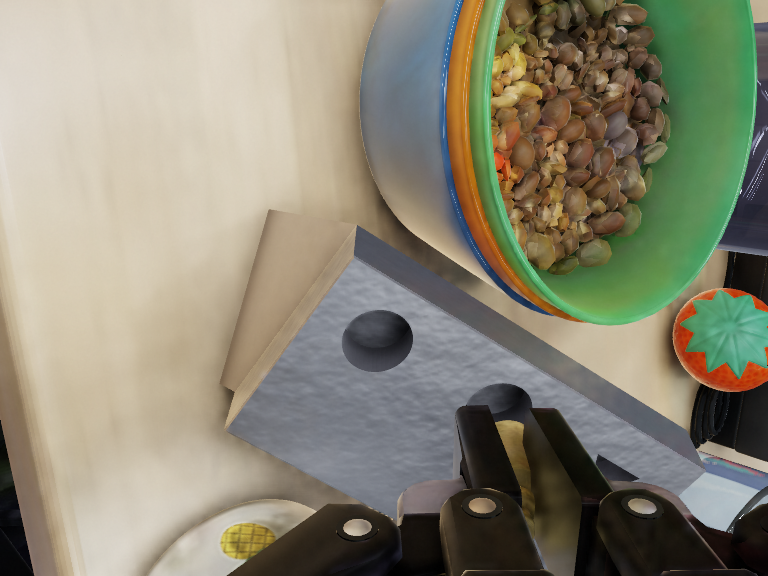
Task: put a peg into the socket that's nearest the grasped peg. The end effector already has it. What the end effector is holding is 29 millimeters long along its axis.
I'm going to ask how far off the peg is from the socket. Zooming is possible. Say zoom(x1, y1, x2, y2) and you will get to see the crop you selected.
zoom(350, 280, 580, 510)
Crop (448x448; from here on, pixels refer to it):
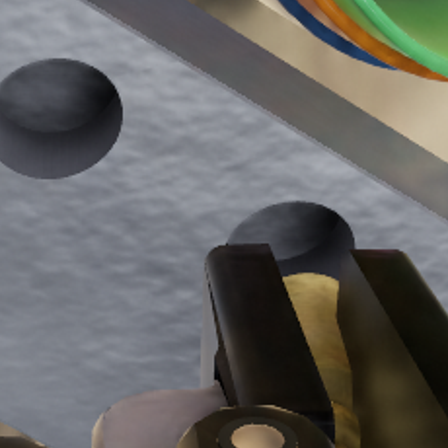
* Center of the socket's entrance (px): (288, 257)
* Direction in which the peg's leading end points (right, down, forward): [0.07, -0.47, 0.88]
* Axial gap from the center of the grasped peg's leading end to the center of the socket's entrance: 22.1 mm
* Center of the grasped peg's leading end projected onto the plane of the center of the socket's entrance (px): (278, 201)
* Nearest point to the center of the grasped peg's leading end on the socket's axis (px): (309, 377)

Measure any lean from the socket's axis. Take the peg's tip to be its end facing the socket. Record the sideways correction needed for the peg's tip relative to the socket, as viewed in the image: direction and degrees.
Left, 3°

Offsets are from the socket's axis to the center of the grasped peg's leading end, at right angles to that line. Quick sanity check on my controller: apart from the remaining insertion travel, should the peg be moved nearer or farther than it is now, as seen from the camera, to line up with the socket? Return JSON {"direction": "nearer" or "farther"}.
{"direction": "farther"}
